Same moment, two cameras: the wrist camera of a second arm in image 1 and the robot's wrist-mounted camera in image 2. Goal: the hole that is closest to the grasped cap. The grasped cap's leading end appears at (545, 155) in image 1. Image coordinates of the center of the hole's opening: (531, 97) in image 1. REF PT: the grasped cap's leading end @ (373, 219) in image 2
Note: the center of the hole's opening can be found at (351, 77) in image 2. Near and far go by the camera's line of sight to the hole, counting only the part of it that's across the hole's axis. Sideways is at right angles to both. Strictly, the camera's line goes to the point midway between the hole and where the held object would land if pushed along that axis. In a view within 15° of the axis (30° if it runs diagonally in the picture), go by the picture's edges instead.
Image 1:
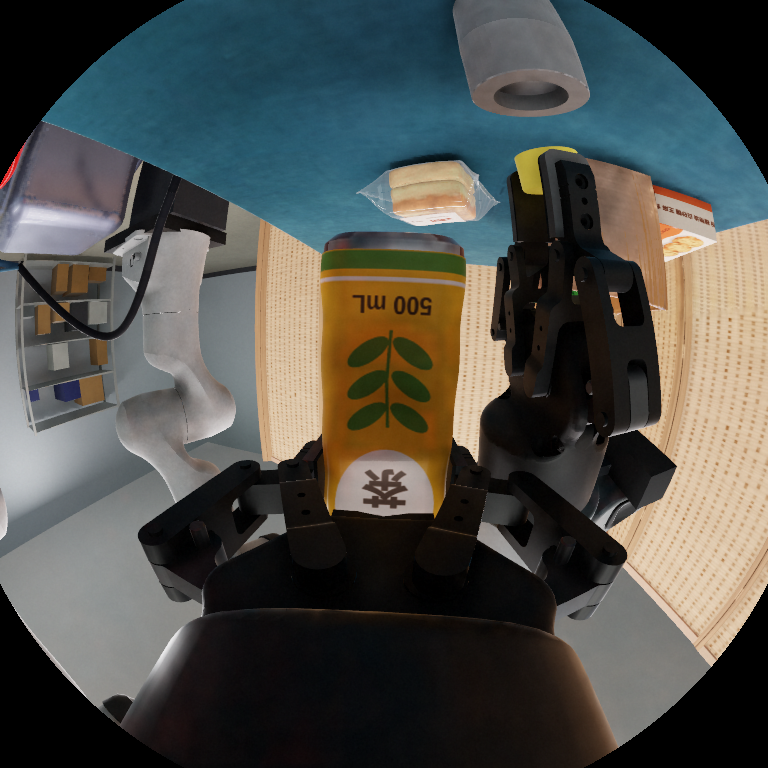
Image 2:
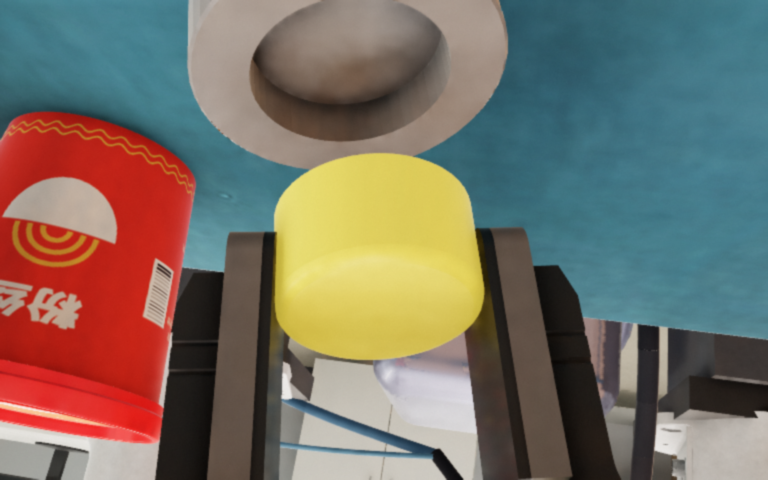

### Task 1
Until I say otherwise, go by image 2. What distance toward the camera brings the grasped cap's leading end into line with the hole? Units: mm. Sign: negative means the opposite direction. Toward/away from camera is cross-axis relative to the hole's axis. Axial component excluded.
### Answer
-1.5

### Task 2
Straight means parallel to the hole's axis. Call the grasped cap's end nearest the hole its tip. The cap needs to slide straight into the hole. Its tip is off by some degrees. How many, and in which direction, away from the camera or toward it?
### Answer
5 degrees, away from the camera.

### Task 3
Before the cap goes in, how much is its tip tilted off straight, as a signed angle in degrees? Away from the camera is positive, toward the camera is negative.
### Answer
+5°
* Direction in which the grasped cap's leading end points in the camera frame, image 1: [-0.22, -0.90, -0.39]
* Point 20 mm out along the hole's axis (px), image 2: (363, 164)
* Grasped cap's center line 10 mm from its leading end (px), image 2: (377, 272)
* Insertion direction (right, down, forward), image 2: [-0.13, -0.85, 0.51]
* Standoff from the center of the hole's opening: 32.0 mm
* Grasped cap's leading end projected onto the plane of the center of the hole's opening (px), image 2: (352, 71)
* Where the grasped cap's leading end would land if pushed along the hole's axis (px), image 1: (534, 97)

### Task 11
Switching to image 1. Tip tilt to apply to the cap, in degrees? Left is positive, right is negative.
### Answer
-6°
